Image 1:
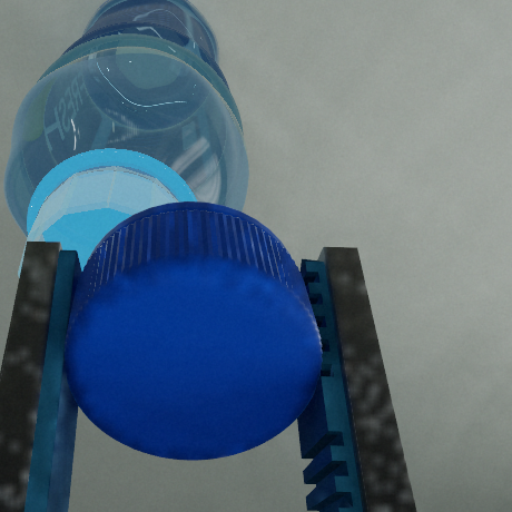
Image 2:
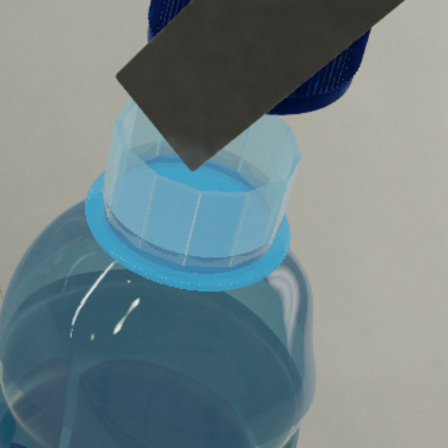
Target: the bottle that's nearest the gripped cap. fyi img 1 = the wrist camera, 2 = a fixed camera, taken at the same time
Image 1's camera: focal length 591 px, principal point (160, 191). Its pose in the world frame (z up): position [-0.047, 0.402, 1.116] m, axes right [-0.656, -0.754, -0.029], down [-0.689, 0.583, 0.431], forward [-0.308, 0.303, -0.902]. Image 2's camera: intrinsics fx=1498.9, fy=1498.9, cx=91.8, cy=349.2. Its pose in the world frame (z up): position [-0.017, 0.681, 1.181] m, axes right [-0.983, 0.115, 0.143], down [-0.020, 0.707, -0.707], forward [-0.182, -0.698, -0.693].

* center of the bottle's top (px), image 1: (105, 279)
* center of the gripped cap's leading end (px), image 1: (189, 296)
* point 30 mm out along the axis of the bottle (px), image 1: (84, 387)
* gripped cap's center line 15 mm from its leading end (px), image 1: (191, 350)
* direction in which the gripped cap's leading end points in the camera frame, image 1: [0.02, -0.44, 0.90]
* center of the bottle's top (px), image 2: (208, 137)
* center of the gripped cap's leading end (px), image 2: (249, 54)
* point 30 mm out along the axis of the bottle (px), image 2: (242, 0)
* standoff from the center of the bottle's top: 9.4 mm
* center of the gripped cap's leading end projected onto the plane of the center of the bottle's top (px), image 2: (239, 94)
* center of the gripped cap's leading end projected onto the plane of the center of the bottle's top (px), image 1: (188, 268)

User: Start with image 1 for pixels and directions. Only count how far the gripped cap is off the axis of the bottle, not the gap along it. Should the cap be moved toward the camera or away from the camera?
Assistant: away from the camera

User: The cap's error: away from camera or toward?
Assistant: Toward the camera.

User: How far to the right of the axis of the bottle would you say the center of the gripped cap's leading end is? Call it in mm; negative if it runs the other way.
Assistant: 16.6

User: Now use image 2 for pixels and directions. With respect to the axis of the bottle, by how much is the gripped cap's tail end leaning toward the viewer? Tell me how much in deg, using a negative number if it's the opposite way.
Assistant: 0

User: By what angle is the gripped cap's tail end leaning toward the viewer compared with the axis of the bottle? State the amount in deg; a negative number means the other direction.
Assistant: 0

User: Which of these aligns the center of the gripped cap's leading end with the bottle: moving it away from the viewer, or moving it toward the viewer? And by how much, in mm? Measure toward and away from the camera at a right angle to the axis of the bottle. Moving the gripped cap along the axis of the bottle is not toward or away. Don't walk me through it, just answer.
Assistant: 16.7 mm toward
